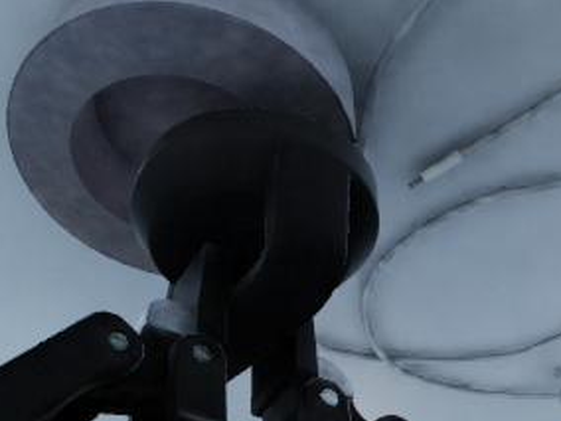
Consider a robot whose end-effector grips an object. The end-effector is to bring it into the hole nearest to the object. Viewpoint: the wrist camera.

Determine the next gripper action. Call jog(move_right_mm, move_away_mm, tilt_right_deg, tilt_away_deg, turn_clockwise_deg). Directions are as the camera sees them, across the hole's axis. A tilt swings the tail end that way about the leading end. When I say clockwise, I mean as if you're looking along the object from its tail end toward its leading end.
jog(-29.4, 11.0, 0, -1, 0)
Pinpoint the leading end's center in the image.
(256, 200)
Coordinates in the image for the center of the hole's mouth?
(174, 165)
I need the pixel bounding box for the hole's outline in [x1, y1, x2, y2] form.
[69, 74, 283, 239]
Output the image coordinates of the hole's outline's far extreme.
(163, 237)
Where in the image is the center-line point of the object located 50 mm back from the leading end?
(239, 327)
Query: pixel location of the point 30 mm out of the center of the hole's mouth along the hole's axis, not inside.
(157, 224)
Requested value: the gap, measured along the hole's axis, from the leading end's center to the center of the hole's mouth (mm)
21.2 mm
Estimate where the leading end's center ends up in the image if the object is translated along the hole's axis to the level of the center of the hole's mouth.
(261, 159)
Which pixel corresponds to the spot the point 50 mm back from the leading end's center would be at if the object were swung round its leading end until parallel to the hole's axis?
(241, 326)
